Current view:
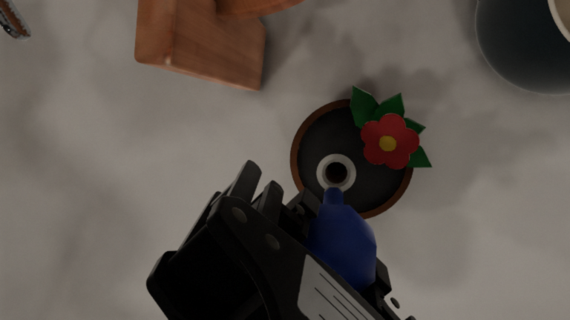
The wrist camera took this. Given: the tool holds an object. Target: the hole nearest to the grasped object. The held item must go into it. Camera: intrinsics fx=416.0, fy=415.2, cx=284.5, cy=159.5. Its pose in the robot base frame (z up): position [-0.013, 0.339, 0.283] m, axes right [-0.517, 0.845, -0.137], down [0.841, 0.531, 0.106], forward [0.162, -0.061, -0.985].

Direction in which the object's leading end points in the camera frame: [0.13, -0.23, 0.97]
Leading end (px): [333, 192]

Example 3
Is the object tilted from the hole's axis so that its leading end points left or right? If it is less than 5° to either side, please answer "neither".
neither

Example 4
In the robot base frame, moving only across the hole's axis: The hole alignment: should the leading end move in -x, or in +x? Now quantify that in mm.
-x, 8.8 mm

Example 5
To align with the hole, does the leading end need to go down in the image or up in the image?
Up
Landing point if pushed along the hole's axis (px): [334, 190]

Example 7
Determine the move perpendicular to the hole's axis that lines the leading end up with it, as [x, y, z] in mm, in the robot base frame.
[-8.8, -4.1, 0.0]
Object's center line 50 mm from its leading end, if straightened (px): [331, 213]
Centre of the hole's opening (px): [336, 173]

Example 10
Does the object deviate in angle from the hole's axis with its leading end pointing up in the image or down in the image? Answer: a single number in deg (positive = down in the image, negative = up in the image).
-7

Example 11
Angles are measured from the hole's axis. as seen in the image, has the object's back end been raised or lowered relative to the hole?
it's been lowered.
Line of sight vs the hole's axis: 8°
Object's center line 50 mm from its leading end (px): [331, 227]

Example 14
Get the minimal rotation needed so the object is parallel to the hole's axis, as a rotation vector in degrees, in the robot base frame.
[4, -6, 0]

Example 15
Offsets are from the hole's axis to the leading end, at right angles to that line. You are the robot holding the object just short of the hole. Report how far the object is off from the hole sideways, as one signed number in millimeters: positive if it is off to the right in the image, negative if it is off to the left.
-1.0 mm
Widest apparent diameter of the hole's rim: 27 px
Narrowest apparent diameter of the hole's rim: 26 px
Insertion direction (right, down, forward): [0.14, -0.11, 0.98]
